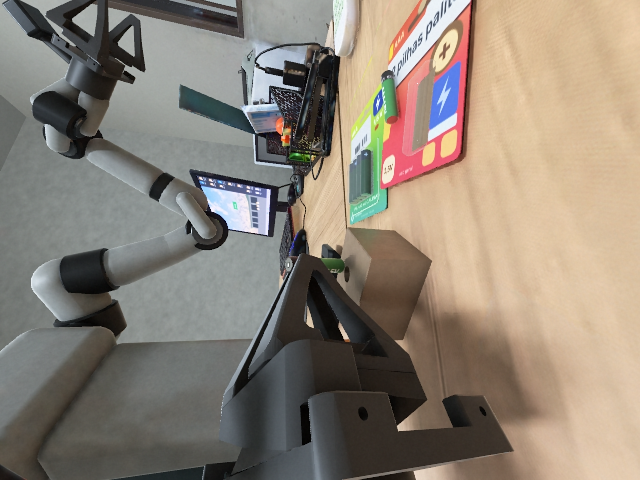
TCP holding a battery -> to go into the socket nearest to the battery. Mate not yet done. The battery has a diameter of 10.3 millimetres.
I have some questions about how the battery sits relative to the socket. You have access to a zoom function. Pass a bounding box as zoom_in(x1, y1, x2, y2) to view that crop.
zoom_in(280, 210, 380, 310)
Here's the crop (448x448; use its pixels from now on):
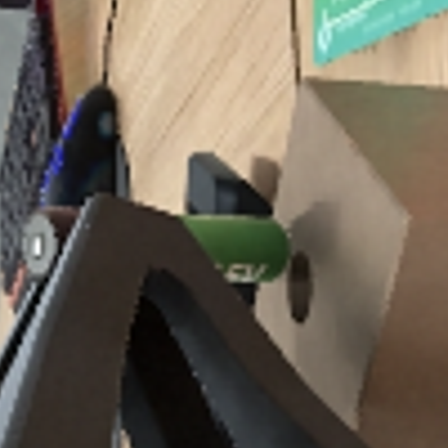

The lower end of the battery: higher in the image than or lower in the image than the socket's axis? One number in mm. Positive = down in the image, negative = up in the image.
-6

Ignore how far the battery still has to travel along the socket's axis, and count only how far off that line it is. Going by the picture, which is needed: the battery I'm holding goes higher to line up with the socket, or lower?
lower

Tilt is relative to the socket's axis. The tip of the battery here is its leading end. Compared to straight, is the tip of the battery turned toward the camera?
No

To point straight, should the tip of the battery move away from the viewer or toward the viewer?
toward

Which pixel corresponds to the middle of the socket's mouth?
[299, 287]

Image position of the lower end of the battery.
[269, 250]

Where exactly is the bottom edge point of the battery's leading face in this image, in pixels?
[269, 282]

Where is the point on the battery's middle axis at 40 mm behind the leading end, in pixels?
[59, 245]

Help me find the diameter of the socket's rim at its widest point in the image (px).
74 px

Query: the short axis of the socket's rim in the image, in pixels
24 px

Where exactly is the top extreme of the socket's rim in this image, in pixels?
[299, 250]

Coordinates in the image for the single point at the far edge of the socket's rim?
[287, 287]

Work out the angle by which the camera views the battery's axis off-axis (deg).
46°

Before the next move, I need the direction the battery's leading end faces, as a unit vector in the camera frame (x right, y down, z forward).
[0.78, 0.09, 0.62]

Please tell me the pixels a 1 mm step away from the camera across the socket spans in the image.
2.1

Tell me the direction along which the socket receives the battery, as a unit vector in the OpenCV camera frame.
[0.97, 0.05, 0.22]

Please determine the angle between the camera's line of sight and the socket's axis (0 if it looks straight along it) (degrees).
71°

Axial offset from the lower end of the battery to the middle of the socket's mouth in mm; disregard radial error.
5 mm

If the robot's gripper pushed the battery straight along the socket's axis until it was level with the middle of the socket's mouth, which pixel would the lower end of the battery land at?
[296, 251]
